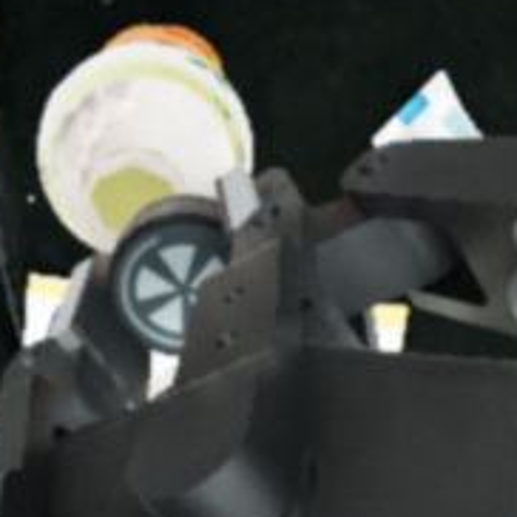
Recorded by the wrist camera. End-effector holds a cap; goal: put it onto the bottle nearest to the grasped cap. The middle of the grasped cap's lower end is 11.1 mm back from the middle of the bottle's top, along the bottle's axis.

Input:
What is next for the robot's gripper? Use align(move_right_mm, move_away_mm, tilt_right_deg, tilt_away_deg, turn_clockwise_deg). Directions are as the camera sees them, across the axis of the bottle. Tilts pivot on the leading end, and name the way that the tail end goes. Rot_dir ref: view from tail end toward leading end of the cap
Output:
align(-12.7, -7.0, 3, 3, 0)
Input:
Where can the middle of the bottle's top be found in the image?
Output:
x=133, y=213
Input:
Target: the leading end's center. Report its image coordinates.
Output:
x=186, y=263
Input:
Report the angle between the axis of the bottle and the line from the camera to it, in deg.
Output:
19°
